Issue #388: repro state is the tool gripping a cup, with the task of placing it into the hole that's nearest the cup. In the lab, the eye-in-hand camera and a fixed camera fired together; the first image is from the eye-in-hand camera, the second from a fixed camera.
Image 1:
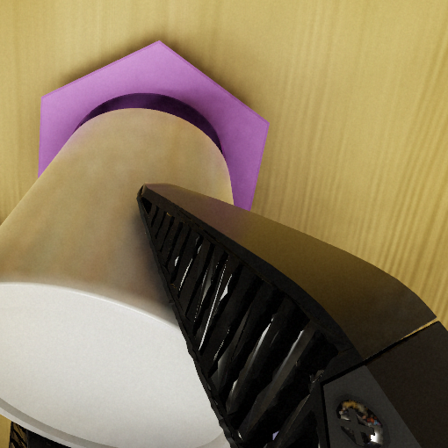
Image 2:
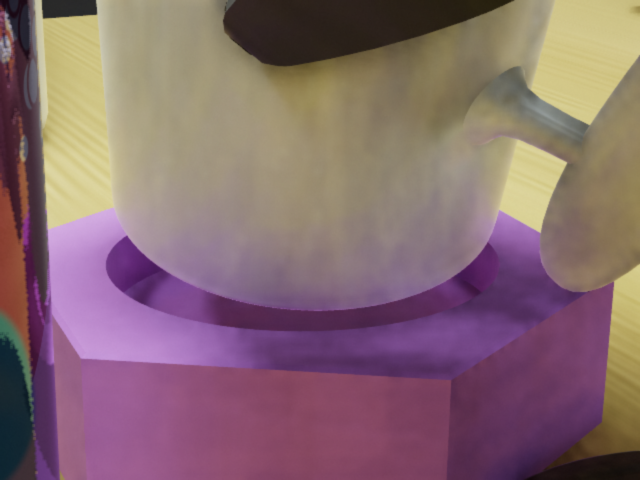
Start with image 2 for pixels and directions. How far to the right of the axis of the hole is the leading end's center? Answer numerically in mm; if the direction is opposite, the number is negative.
0.2
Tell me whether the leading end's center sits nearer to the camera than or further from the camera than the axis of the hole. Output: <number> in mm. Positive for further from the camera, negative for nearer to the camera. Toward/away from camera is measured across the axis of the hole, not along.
0.1
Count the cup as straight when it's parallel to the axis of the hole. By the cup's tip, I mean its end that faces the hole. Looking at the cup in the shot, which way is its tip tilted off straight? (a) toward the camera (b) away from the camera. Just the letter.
b
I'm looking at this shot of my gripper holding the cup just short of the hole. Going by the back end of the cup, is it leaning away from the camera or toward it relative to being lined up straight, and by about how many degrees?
Toward the camera, 18°
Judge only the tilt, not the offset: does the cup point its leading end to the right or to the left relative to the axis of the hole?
left
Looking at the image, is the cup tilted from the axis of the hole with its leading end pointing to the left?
yes
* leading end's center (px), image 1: (141, 180)
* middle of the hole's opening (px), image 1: (142, 171)
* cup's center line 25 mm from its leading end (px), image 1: (132, 217)
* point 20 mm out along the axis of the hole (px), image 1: (139, 185)
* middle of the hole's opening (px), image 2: (303, 256)
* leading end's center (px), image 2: (305, 195)
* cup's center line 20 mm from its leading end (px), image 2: (313, 111)
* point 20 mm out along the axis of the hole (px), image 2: (304, 162)
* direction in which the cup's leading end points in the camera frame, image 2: [-0.09, 0.79, 0.60]
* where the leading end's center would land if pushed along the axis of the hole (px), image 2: (304, 256)
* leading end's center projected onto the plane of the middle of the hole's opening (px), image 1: (143, 171)
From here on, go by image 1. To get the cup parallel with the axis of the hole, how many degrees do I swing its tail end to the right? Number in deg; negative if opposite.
1
